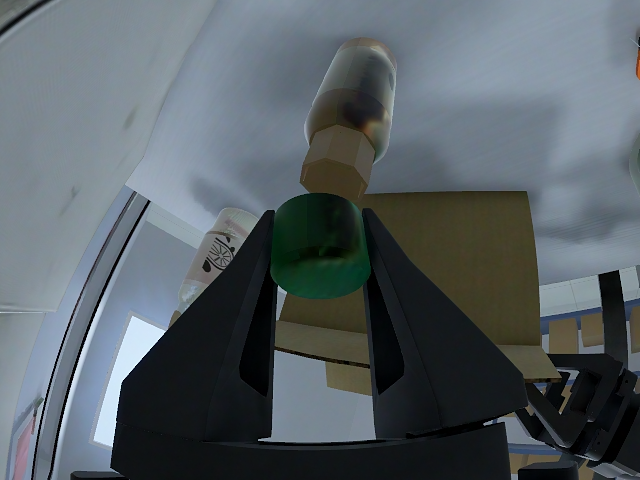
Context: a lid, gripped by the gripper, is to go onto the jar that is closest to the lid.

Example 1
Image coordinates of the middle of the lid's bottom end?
[318, 224]
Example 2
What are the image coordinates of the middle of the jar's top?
[332, 184]
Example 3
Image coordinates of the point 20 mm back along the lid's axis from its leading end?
[319, 272]
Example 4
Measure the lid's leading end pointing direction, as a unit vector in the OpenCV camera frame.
[-0.02, -0.80, 0.60]
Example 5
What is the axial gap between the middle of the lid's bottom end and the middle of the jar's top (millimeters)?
15.9 mm
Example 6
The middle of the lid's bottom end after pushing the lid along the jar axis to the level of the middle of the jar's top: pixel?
[328, 189]
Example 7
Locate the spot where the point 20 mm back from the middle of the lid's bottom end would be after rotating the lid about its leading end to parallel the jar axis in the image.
[303, 274]
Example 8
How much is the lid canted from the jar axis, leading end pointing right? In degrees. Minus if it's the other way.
-14
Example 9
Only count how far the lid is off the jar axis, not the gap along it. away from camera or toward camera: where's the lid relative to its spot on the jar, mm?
away from camera, 4.1 mm
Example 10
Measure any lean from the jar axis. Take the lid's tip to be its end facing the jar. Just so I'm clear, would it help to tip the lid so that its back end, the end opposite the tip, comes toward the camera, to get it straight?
No
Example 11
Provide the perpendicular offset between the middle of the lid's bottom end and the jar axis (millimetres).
4.2 mm
